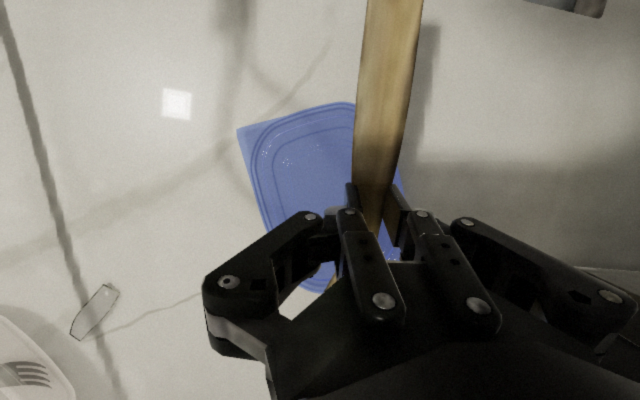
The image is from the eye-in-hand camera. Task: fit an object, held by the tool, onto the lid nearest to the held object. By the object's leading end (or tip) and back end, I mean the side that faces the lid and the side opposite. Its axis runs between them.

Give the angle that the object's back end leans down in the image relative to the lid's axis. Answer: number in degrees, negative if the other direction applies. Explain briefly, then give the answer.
Leading end at (369, 218)
10 mm back along its center line: (372, 226)
If it were straight, that would be at (374, 222)
The difference has a component of 3.7 px down in the image
At about 1.6 px/mm, that's 3.7 / 1.6 = 2.3 mm
Its back end leans asin(2.3 / 10) = 13° that way, so its leading end points up in the image
Answer: +13
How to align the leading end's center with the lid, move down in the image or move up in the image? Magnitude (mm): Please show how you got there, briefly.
Leading end at (369, 218), lid at (333, 204)
Gap along the axis ≈ 62.5 mm
Pushed straight on, it lands at (351, 198)
Its miss has a component of 5.6 px up in the image
Scale that way ≈ 1.15 px/mm
Offset = 5.6 / 1.15 = 4.9 mm
Answer: Down, 4.9 mm
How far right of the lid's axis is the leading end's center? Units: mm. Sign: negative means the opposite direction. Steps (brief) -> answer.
Leading end at (369, 218), lid at (333, 204)
Gap along the axis ≈ 62.5 mm
Pushed straight on, it lands at (351, 198)
Its miss has a component of 17.5 px right
Scale that way ≈ 1.16 px/mm
Offset = 17.5 / 1.16 = 15.1 mm
Answer: +15.1
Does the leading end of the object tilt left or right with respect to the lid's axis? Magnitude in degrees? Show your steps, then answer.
Leading end at (369, 218)
10 mm back along its center line: (372, 226)
If it were straight, that would be at (374, 222)
The difference has a component of 1.7 px left
At about 1.63 px/mm, that's 1.7 / 1.63 = 1.0 mm
Its back end leans asin(1.0 / 10) = 6° that way, so its leading end points right
Answer: Right, 6°
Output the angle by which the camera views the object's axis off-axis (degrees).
30°
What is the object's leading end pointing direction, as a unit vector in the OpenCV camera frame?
[0.02, -0.43, 0.90]
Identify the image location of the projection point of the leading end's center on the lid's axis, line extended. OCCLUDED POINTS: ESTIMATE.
(346, 226)
